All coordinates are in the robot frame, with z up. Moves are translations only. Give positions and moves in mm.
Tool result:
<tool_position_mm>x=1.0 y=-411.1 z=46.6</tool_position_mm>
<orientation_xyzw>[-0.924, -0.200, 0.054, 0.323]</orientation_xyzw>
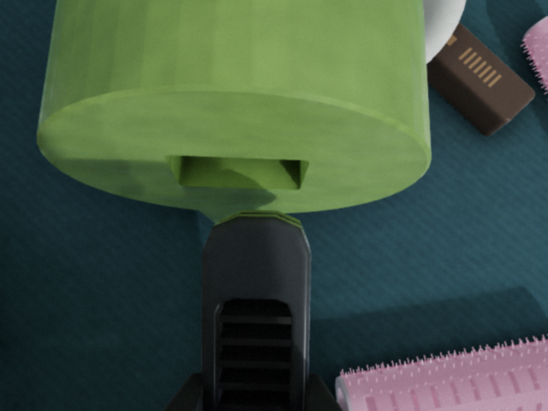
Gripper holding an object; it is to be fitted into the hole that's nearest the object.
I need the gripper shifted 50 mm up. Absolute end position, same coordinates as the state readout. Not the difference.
x=1.0 y=-411.1 z=96.6
